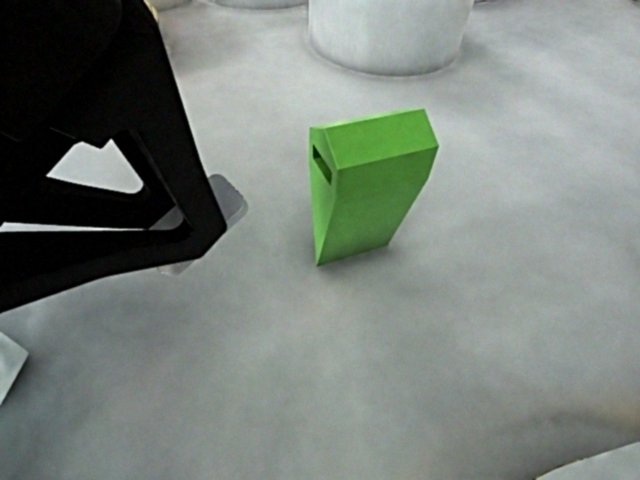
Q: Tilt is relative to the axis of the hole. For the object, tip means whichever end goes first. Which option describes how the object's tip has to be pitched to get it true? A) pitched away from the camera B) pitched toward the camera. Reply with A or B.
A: A
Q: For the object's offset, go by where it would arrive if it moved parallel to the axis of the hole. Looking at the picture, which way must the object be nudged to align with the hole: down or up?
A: Up
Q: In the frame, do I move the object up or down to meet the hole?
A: up
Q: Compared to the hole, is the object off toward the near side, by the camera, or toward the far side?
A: Toward the near side, 1.8 mm.
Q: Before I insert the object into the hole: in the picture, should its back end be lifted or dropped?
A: Lifted
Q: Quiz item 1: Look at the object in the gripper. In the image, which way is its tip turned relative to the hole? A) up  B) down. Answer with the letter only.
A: A
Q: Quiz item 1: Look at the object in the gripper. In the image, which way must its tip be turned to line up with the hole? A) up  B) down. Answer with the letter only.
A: B
